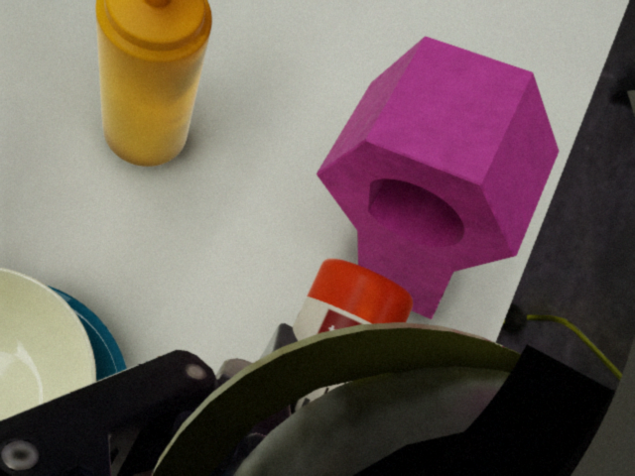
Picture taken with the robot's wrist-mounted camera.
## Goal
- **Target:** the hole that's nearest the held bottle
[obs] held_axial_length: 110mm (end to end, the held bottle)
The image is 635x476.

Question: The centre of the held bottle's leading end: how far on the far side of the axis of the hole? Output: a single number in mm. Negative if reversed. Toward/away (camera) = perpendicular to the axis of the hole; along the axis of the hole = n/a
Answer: -2.9

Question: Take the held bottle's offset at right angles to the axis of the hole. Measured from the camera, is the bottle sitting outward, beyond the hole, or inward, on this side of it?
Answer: Inward
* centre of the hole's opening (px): (411, 214)
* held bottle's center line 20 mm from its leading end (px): (343, 333)
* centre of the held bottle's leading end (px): (369, 276)
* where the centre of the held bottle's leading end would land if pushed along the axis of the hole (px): (404, 206)

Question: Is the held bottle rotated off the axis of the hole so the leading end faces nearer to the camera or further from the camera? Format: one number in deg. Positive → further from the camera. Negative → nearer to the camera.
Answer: -13

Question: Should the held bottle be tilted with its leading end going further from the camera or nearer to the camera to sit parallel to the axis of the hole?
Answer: further
